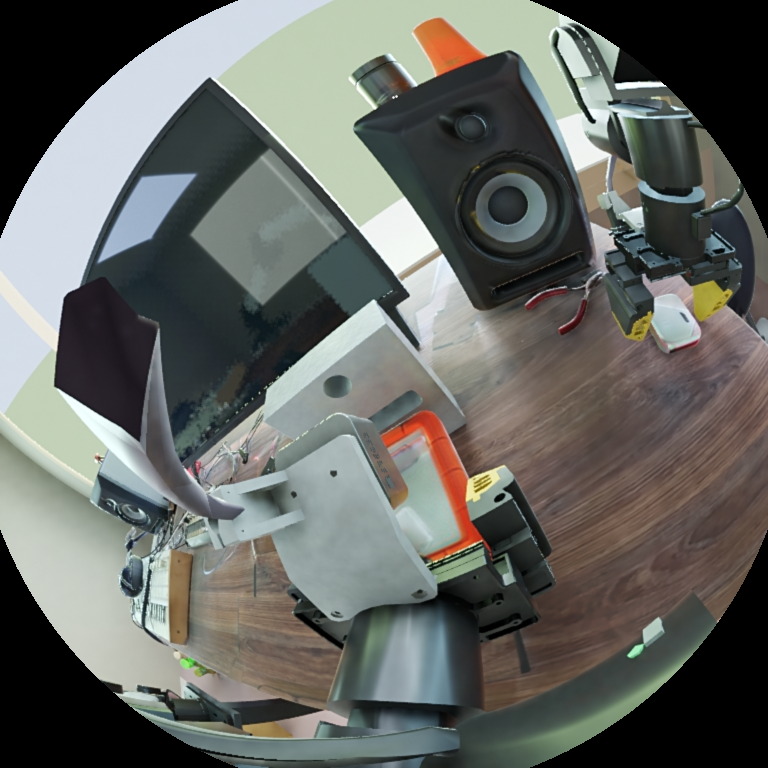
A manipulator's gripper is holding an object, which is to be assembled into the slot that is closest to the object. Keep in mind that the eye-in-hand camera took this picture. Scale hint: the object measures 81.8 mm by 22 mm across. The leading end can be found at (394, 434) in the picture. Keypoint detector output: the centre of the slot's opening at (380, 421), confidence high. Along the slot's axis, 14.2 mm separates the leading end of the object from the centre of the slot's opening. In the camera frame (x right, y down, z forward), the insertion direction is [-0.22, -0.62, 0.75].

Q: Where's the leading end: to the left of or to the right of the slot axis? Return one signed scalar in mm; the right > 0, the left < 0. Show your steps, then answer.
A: Leading end at (394, 434), slot at (380, 421)
Gap along the axis ≈ 14.2 mm
Pushed straight in, it lands at (390, 422)
Its miss has a component of 9.1 px to the right
Scale that way ≈ 1.13 px/mm
Offset = 9.1 / 1.13 = 8.1 mm
Answer: 8.1
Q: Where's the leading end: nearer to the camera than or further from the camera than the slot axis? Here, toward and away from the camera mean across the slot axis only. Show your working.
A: Leading end at (394, 434), slot at (380, 421)
Gap along the axis ≈ 14.2 mm
Pushed straight in, it lands at (390, 422)
Its miss has a component of 4.2 px further from the camera
Scale that way ≈ 0.74 px/mm
Offset = 4.2 / 0.74 = 5.7 mm
Answer: Further
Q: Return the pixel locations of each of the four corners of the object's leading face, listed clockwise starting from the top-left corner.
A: (357, 448), (421, 407), (431, 418), (369, 456)
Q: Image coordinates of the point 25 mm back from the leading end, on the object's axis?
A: (401, 457)
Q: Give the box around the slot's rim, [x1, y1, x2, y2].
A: [337, 388, 424, 449]
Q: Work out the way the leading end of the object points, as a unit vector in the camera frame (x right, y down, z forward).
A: [-0.22, -0.63, 0.75]
